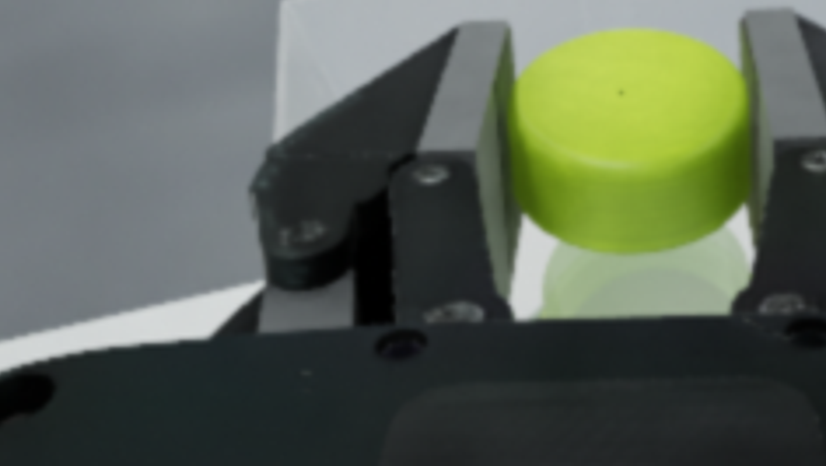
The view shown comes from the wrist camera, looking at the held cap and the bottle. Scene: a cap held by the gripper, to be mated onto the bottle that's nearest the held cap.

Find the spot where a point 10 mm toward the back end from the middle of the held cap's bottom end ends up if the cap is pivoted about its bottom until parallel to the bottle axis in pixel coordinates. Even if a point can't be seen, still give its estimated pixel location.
[624, 121]

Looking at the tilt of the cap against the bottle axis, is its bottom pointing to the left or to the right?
Left

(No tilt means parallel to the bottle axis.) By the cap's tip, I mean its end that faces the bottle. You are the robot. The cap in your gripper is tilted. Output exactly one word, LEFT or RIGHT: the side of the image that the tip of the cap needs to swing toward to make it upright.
RIGHT

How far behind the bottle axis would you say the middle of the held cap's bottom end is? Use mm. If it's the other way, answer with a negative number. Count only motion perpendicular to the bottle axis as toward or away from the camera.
11.3

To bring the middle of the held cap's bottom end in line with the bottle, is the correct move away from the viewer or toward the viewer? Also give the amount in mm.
Toward, 11.3 mm

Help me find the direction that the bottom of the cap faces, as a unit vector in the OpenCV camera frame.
[0.07, 0.88, 0.47]

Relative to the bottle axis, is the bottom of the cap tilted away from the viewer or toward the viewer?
Toward

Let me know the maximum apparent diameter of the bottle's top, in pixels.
208 px

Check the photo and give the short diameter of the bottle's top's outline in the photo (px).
187 px

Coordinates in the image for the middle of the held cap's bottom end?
[632, 170]

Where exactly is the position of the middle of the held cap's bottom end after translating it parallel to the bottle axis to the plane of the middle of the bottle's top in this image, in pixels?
[637, 206]

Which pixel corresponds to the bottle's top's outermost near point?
[662, 382]

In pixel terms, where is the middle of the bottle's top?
[646, 283]

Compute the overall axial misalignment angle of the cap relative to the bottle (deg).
16°
